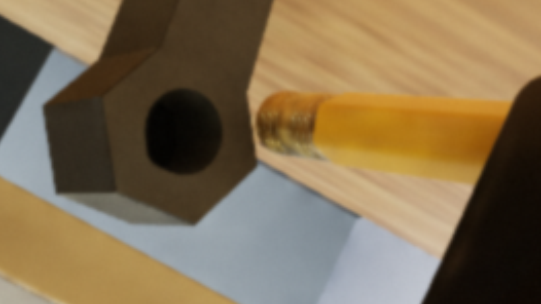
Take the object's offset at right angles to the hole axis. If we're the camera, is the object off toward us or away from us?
away from us
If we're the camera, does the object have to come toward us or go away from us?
toward us
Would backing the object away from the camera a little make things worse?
Yes
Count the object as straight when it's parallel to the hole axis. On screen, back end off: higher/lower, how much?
Lower, 5.3°
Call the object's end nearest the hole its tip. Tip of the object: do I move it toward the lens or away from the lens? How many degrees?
Toward the lens, 3.8°
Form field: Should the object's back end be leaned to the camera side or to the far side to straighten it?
The back end should be leaned 3.8° to the far side.
